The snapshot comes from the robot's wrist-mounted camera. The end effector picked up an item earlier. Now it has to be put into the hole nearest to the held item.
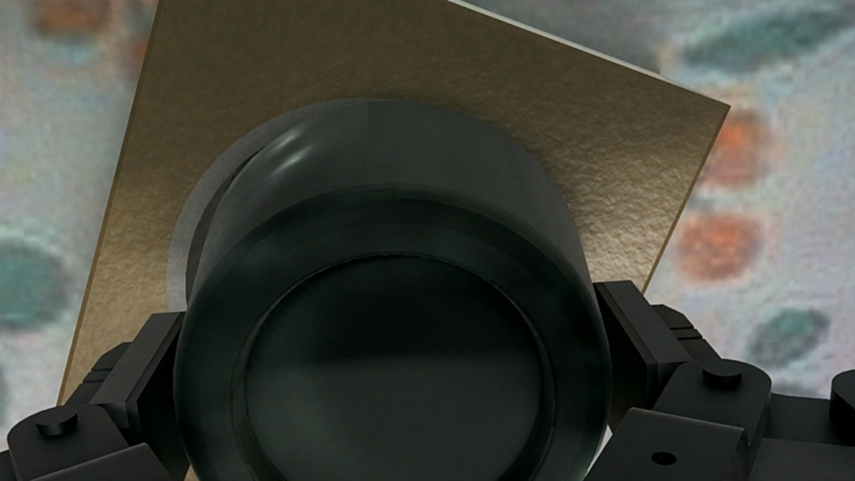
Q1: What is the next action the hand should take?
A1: Move the item 5.4 mm left and 6.2 mm away from the camera. Then push it straight in.
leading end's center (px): (394, 293)
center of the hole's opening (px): (368, 298)
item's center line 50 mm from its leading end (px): (395, 409)
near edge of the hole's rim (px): (382, 118)
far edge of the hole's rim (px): (355, 456)
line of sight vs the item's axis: 20 deg
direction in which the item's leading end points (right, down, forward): [-0.04, -0.28, 0.96]
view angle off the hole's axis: 22 deg
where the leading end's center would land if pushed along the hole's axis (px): (395, 273)
